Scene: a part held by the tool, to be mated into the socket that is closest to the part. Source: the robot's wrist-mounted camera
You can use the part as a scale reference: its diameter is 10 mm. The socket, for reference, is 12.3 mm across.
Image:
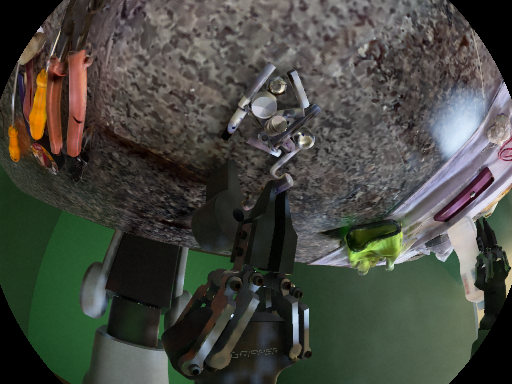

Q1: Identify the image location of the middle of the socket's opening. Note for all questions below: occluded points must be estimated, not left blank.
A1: [238, 215]

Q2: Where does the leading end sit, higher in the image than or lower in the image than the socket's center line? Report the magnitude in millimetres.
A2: 4.8 mm higher

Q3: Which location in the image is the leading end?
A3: [244, 204]

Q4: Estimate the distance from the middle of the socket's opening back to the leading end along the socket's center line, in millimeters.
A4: 8.0

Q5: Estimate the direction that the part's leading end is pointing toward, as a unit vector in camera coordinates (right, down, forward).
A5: [-0.72, 0.43, 0.55]

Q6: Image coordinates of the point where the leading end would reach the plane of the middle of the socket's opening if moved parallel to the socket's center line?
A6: [238, 208]

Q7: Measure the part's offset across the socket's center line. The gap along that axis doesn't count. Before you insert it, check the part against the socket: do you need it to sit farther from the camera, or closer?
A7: Closer

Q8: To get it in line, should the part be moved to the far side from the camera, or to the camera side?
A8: To the camera side, 3.4 mm.

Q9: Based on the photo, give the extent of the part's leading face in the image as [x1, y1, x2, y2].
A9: [239, 199, 248, 210]
